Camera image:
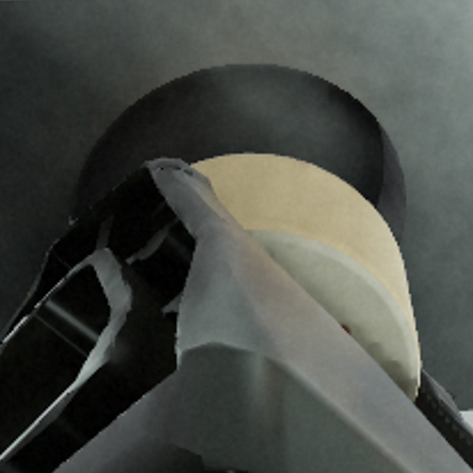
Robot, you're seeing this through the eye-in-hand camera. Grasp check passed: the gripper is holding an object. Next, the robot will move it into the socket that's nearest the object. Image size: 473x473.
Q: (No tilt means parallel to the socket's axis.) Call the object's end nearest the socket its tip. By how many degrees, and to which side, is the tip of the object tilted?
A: 9.1° to the right

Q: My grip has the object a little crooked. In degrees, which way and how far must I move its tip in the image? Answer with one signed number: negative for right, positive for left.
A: 9.1°

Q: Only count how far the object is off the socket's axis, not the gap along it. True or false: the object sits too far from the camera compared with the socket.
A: True
